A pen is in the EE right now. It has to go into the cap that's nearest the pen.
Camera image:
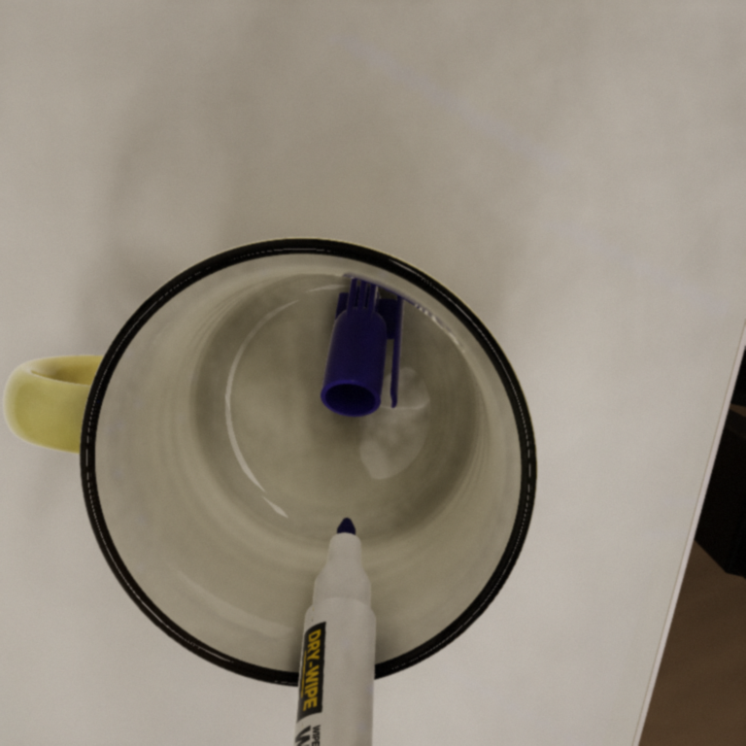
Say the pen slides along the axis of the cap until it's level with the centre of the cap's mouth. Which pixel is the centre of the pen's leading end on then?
(361,408)

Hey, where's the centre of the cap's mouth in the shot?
(350,399)

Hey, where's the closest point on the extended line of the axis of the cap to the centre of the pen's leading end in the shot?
(334,510)

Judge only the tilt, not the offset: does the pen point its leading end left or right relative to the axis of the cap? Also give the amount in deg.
Left, 3°

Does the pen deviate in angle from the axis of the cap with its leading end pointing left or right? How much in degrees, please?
Left, 3°

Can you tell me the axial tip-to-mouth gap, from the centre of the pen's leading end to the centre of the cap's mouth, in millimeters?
33 mm

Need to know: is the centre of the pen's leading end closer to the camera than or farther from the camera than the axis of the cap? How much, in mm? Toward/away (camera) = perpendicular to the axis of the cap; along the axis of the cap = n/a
Farther, 3 mm

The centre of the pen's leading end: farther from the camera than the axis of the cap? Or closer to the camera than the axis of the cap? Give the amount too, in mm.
Farther, 3 mm

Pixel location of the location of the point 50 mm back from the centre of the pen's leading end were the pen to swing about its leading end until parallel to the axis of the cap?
(318,737)

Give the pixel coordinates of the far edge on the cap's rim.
(348,414)

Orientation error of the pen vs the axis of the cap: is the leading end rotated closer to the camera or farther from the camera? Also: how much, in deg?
Farther, 14°

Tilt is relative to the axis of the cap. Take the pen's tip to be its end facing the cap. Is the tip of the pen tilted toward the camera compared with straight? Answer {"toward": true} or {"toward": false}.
{"toward": false}

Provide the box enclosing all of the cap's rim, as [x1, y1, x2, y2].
[325, 383, 375, 414]

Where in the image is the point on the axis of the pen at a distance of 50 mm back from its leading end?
(334,713)

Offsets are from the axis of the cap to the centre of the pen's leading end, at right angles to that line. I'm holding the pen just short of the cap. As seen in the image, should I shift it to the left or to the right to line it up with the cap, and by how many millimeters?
To the left, 3 mm

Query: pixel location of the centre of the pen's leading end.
(347,519)

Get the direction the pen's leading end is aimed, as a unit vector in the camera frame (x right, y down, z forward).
[0.02, -0.61, 0.79]
